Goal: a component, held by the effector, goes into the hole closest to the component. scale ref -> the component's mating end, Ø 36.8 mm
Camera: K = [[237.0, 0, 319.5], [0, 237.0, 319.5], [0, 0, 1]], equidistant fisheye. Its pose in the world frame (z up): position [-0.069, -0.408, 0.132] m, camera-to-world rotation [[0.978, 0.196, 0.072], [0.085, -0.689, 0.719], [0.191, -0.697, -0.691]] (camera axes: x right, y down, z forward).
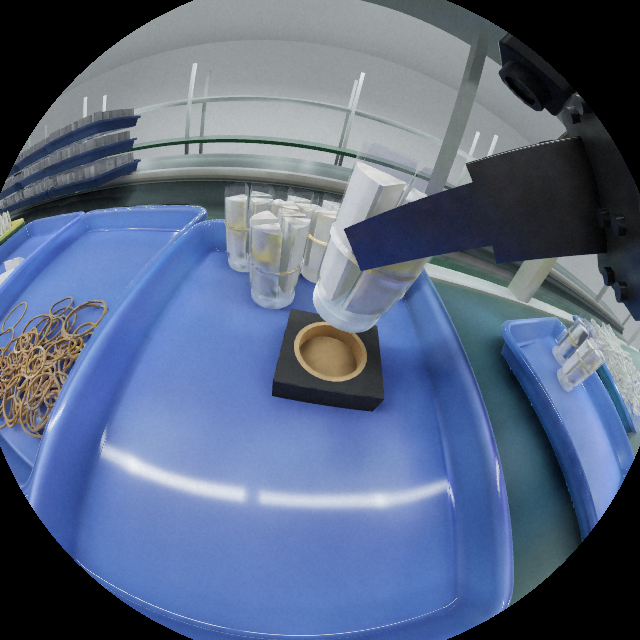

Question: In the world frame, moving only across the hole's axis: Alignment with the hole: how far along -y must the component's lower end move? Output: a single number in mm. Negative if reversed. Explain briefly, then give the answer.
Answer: Move right ≈ 0.9 mm, along [0.98, -0.22, 0.00]
Move to the far side ≈ -3.6 mm, along [0.22, 0.98, 0.00]
y: 0.9 × -0.22 + -3.6 × 0.98 = -3.7 mm
Answer: 3.7

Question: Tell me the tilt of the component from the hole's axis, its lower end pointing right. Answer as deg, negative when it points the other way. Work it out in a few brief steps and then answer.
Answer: Lower end at (345, 304)
50 mm back along its center line: (388, 226)
If it were straight, that would be at (375, 216)
The difference has a component of 14.9 px right
At about 2.48 px/mm, that's 14.9 / 2.48 = 6.0 mm
Its upper end leans asin(6.0 / 50) = 7° that way, so its lower end points left
Answer: -7

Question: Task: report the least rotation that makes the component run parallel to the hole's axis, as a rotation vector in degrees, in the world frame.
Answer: [-8, -5, 0]

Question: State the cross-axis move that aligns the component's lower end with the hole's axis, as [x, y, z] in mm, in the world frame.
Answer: [0.1, -3.7, 0.0]

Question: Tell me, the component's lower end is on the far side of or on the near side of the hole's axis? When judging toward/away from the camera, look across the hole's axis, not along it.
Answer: far side

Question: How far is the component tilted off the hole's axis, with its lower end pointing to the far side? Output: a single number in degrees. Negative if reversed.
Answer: 6

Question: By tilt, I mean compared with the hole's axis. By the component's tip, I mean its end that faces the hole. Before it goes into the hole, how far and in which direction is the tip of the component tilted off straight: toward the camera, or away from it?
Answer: 6° away from the camera

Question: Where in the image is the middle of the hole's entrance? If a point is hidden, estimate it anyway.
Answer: (331, 348)

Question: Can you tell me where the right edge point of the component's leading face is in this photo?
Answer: (376, 319)

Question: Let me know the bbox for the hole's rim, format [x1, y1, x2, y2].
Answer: [299, 325, 362, 376]

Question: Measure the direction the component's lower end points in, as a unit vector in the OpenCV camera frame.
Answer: [-0.27, 0.58, 0.77]

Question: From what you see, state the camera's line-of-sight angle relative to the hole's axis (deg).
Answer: 40 deg

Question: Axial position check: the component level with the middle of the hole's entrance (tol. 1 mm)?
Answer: no

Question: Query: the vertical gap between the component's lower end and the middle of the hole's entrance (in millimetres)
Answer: 33.1 mm

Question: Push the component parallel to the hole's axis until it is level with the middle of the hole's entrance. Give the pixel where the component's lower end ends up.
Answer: (331, 344)

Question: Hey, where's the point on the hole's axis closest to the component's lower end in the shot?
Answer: (345, 309)

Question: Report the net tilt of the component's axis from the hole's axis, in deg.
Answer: 9 deg
